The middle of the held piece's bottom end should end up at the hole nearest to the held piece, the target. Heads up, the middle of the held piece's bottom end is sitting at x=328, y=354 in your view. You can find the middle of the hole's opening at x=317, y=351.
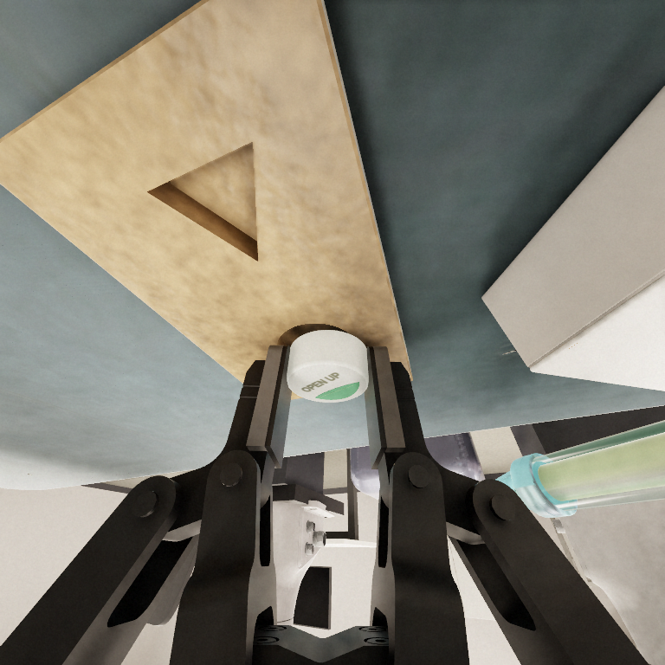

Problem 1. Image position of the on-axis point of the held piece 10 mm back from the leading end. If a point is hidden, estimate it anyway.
x=327, y=376
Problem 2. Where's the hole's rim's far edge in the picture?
x=317, y=373
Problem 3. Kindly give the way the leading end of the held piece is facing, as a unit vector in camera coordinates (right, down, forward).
[0.02, -0.77, 0.64]
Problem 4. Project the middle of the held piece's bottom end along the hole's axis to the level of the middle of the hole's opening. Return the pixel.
x=328, y=350
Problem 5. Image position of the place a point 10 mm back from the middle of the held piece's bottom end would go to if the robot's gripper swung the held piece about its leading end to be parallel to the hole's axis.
x=327, y=376
